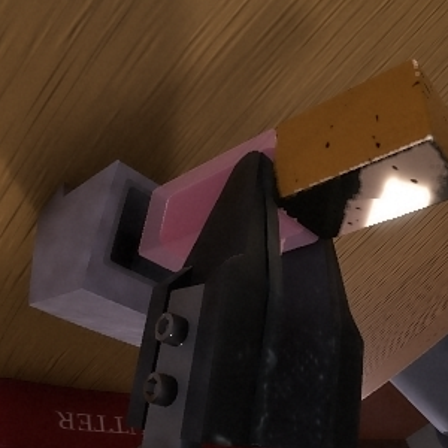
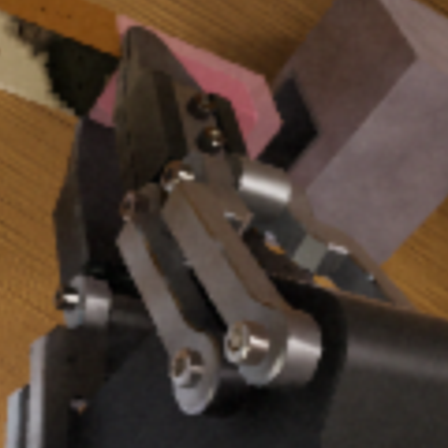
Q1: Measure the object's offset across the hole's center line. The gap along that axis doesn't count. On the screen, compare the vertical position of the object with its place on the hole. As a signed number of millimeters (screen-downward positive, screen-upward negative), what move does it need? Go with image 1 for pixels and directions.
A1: -1.4 mm
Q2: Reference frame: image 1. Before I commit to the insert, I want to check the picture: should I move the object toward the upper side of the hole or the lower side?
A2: Move it toward the upper side in the picture.
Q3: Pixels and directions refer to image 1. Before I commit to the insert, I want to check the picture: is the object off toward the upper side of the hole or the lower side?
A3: It's off toward the lower side in the picture.
